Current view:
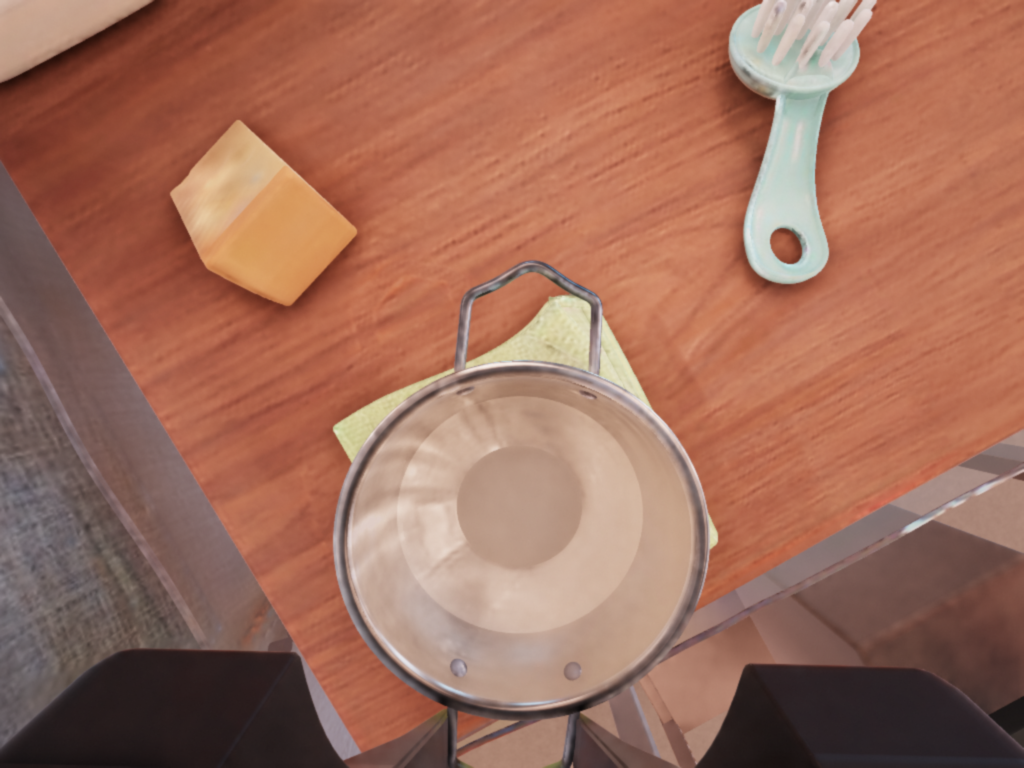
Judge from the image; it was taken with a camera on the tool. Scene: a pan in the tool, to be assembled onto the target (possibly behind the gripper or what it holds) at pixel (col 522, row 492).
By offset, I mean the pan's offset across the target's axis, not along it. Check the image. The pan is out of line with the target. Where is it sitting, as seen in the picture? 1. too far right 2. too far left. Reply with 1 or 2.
2

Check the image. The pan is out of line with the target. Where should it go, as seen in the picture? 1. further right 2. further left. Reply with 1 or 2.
1

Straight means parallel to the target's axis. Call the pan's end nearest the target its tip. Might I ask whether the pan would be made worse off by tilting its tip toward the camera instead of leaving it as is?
Yes

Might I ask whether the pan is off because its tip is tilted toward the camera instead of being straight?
Yes

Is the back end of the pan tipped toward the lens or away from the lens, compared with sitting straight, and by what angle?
Away from the lens, 3°
